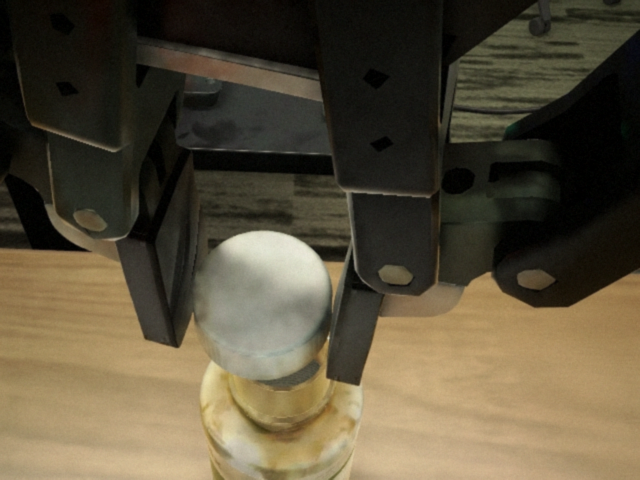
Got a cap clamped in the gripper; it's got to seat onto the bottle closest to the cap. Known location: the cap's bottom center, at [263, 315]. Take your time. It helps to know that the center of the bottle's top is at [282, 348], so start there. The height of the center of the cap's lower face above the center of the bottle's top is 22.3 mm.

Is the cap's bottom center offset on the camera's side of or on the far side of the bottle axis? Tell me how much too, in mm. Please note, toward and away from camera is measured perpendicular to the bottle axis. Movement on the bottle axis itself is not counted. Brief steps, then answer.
Bottom at [263, 315], bottle at [282, 348]
Gap along the axis ≈ 22.3 mm
Pushed straight on, it lands at [265, 372]
Its miss has a component of 23.1 px towards the camera
Scale that way ≈ 3.74 px/mm
Offset = 23.1 / 3.74 = 6.2 mm
So: Camera's side, 6.2 mm

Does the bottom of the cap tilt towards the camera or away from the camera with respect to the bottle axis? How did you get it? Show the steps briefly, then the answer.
If it were straight, the cap would be seen about 35° from end-on
It's seen about 24° from end-on
Its top leans 35 - 24 = 11° towards the camera, so its bottom points away from the camera
So: Away

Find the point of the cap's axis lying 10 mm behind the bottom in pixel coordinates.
[262, 294]

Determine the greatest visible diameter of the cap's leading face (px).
137 px

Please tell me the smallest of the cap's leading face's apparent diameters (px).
125 px

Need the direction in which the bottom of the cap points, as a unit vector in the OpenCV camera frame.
[-0.06, 0.50, 0.87]
